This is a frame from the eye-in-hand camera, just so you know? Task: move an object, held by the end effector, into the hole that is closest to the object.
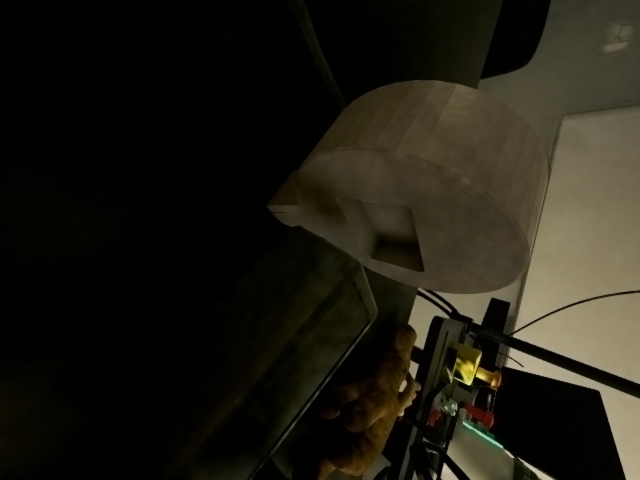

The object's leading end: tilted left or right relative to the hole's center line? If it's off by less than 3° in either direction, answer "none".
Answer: Right
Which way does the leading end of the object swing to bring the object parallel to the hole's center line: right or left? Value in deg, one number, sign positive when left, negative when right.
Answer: 11.1
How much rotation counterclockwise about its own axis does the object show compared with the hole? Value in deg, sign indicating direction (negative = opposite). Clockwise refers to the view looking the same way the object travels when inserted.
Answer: -6.0
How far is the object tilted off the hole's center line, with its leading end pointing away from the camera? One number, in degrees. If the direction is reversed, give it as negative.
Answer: -0.8
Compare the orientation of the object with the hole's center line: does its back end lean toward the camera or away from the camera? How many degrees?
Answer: Away, 0.8°
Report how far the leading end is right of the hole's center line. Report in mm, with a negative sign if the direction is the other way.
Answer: -9
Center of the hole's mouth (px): (384, 238)
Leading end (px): (344, 271)
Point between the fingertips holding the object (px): (168, 443)
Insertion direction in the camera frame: [0.50, -0.80, 0.33]
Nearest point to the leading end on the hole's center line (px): (361, 283)
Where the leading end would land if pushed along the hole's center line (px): (368, 227)
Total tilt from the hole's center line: 11.2°
